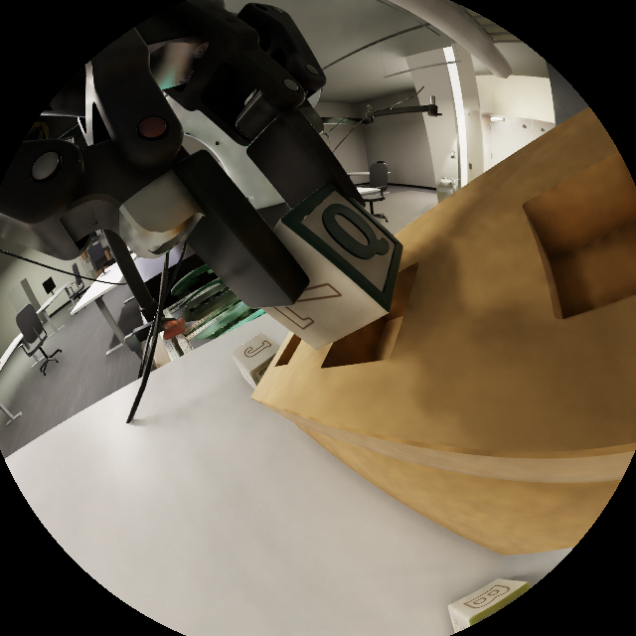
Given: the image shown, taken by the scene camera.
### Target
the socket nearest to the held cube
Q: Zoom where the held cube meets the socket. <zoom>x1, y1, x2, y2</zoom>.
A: <zoom>260, 170, 480, 390</zoom>
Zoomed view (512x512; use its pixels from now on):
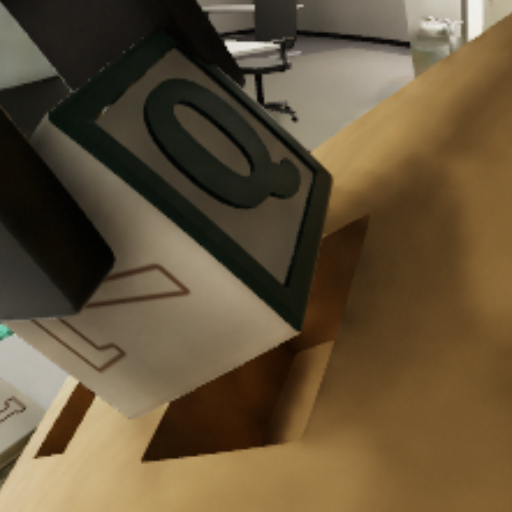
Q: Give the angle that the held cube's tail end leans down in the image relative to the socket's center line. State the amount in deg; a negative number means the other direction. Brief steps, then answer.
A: Leading end at [238, 299]
30 mm back along its center line: [52, 144]
If it were straight, that would be at [48, 148]
The difference has a component of 5.8 px up in the image
At about 8.38 px/mm, that's 5.8 / 8.38 = 0.7 mm
Its tail end leans asin(0.7 / 30) = 1° that way, so its leading end points down in the image
Final answer: -1
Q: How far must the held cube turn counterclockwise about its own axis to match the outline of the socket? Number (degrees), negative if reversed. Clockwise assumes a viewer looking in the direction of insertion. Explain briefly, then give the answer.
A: Across its leading end, its midline runs from [170, 344] to [326, 240]
Matched to the socket, that would run from [177, 330] to [321, 256]
So it's rolled about 11° counterclockwise
Final answer: -11
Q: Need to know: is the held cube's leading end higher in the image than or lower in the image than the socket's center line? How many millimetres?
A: 3.4 mm higher
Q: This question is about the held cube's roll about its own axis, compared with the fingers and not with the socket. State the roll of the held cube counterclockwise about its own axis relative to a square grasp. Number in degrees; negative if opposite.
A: 11
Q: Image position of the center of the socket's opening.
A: [251, 344]
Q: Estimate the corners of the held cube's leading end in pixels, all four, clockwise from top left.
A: [200, 279], [337, 176], [305, 335], [132, 425]
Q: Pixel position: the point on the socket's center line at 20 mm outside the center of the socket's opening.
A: [132, 249]
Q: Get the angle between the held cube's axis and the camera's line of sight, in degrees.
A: 71
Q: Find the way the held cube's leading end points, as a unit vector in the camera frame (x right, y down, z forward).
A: [0.77, 0.60, 0.23]
